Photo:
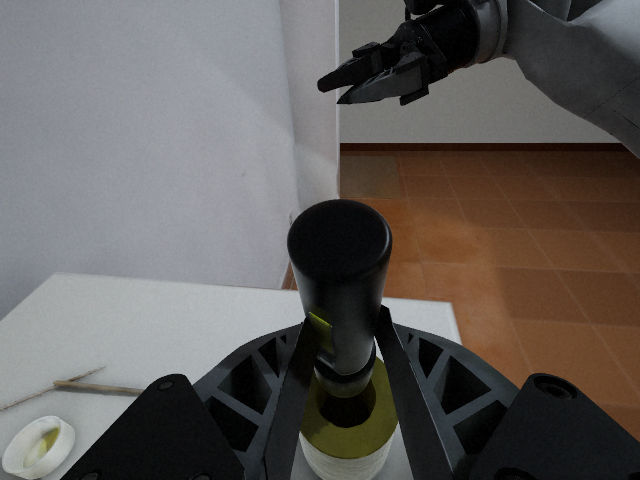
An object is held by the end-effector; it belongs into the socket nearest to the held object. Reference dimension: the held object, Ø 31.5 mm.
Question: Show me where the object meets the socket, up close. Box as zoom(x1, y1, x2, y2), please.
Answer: zoom(210, 170, 520, 480)
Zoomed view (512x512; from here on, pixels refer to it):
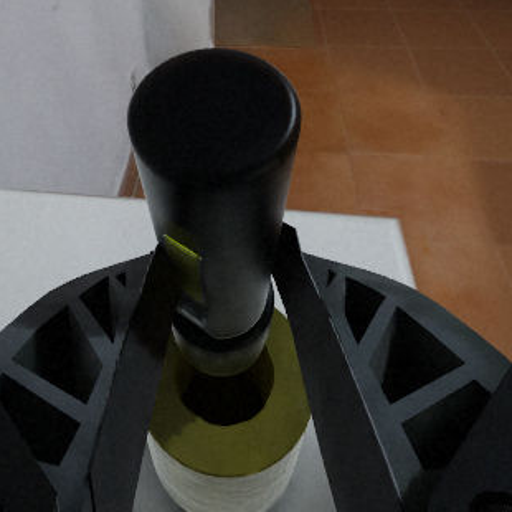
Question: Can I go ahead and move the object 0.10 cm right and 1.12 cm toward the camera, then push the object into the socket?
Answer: Not yet. Tilt the object's top 12 deg away from the camera, pivoting on its lower end. Then make that move, and guide it straight in.
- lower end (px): [220, 327]
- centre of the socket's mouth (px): [223, 369]
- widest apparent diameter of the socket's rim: 107 px
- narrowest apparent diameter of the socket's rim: 99 px
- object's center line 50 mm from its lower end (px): [218, 274]
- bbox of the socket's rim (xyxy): [172, 320, 274, 426]
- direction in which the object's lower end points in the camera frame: [0.07, 0.61, 0.79]
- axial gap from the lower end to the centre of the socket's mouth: 0.59 cm
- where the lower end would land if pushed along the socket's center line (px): [220, 335]
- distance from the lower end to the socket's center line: 1.12 cm
